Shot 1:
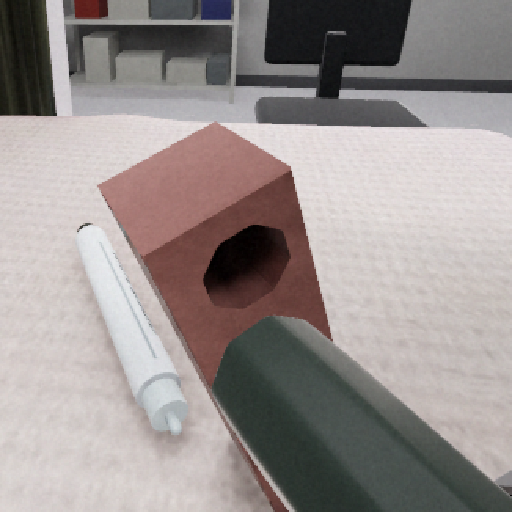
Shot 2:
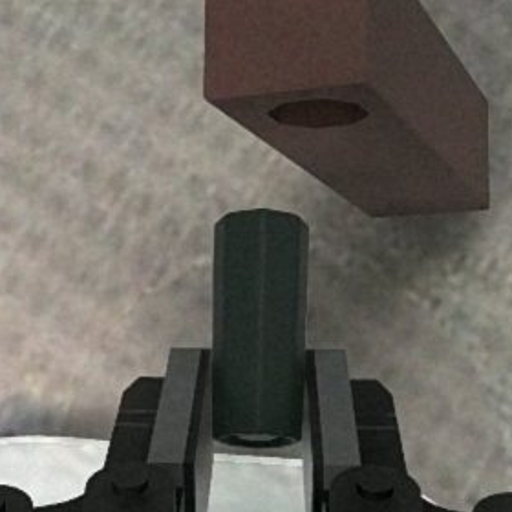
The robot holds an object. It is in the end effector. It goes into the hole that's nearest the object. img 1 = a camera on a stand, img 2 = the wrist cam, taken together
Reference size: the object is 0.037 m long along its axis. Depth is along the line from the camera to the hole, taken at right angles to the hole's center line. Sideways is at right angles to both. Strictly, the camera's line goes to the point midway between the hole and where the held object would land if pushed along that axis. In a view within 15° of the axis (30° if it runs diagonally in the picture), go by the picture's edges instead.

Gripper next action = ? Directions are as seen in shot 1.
Tilt the object's tail end 4.8° left and 7.8° away from the camera, pivoting on its leading end. Move the object 7.6 mm right and 5.5 mm away from the camera. Then slide it straight in.
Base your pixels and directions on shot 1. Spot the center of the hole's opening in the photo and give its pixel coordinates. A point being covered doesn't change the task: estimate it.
(248, 268)
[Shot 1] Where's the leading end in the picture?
(266, 369)
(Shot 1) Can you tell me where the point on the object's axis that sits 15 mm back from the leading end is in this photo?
(354, 466)
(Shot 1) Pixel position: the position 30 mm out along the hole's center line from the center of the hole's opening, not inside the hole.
(388, 415)
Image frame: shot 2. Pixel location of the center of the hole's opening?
(317, 114)
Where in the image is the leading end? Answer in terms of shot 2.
(261, 225)
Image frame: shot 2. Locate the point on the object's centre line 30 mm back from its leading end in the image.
(258, 400)
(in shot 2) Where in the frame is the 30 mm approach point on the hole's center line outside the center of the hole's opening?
(317, 289)
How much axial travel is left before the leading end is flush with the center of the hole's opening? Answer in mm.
19.3 mm
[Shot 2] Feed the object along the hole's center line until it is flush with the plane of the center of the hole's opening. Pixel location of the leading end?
(262, 113)
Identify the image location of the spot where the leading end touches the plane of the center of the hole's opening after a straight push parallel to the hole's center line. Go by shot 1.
(199, 280)
